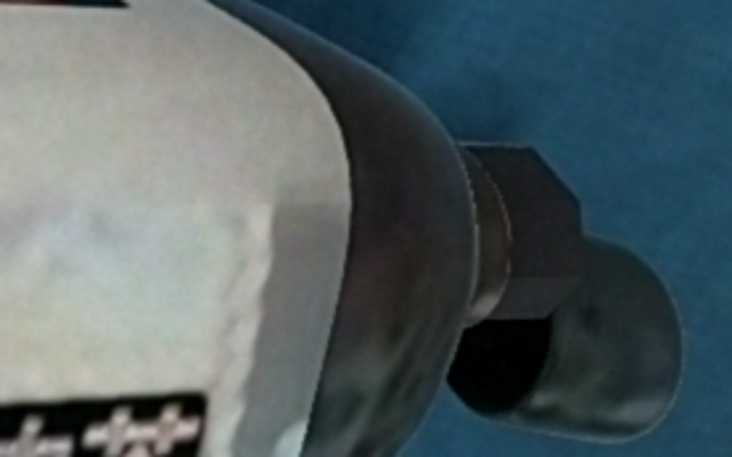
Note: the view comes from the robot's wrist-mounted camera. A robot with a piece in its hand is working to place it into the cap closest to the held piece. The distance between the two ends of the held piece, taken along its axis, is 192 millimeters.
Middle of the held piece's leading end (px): (509, 226)
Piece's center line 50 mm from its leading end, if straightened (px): (143, 147)
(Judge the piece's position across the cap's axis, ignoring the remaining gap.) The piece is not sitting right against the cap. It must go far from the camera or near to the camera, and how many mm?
Far from the camera, by 10 mm.
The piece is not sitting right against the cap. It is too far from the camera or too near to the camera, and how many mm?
Too near to the camera, by 10 mm.
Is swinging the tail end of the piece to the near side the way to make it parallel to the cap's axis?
No
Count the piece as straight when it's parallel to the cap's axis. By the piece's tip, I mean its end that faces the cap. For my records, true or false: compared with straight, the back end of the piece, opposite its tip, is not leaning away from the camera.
True
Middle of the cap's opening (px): (488, 313)
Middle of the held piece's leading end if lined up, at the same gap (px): (455, 306)
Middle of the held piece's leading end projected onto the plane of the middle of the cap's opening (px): (542, 233)
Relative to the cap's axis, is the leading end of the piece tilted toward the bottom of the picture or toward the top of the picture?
Up
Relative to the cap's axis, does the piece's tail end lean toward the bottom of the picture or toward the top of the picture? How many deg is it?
Down, 10.6 degrees
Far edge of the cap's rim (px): (434, 298)
